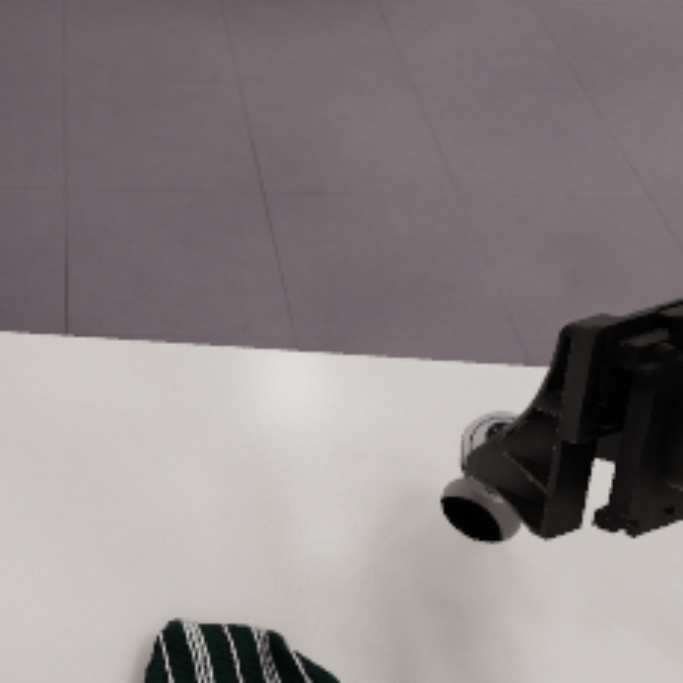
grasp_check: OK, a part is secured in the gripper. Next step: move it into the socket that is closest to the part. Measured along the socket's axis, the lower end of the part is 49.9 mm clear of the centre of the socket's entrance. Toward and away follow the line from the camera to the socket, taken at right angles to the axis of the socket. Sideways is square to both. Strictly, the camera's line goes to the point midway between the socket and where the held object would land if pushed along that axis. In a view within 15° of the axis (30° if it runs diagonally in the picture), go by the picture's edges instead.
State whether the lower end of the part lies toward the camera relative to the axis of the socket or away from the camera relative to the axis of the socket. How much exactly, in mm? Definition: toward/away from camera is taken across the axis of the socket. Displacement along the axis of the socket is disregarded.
Hard to tell from this view: probably between 22.0 mm toward and 11.0 mm toward. A closer look or another angle would help.
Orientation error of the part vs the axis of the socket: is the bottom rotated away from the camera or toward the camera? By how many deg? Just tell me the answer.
5° away
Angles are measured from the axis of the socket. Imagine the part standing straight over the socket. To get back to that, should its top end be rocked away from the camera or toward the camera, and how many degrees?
Away from the camera, 5 degrees.
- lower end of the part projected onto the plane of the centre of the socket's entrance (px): (457, 513)
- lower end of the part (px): (498, 467)
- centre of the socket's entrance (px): (481, 508)
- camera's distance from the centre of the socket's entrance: 55.0 cm
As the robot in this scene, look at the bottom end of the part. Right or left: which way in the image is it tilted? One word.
left
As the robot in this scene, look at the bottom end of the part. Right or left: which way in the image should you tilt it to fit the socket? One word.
right
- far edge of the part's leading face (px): (520, 444)
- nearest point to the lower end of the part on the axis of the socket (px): (524, 462)
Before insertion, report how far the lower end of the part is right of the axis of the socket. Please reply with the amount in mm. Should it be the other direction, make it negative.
-8.8
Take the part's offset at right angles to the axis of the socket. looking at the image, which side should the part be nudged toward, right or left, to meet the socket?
right
